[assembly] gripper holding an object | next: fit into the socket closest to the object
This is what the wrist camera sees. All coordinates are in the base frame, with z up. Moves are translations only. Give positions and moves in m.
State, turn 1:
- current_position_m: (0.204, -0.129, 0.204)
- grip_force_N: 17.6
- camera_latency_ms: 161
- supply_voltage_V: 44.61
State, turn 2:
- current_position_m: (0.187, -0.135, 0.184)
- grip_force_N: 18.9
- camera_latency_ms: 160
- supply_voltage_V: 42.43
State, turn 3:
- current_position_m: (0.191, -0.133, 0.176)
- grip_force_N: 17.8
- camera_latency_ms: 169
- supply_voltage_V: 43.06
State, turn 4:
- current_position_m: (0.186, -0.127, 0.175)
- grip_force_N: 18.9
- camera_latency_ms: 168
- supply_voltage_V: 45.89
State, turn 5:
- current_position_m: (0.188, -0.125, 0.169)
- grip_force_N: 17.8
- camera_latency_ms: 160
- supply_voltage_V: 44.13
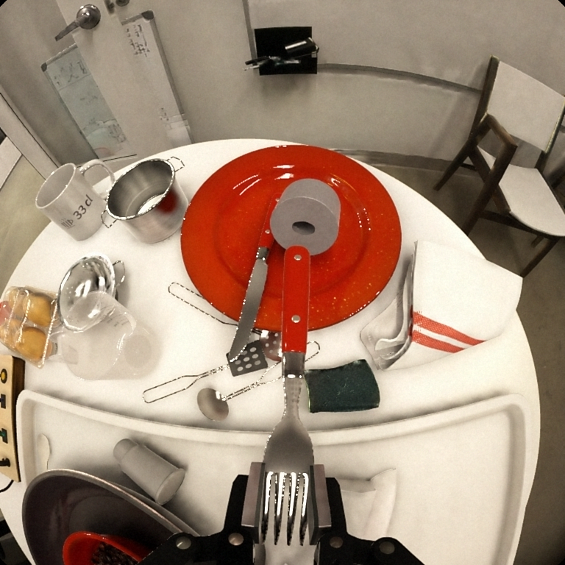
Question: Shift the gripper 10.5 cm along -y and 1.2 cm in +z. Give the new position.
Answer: (0.188, -0.230, 0.181)

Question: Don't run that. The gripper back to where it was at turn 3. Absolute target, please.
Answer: (0.191, -0.133, 0.176)
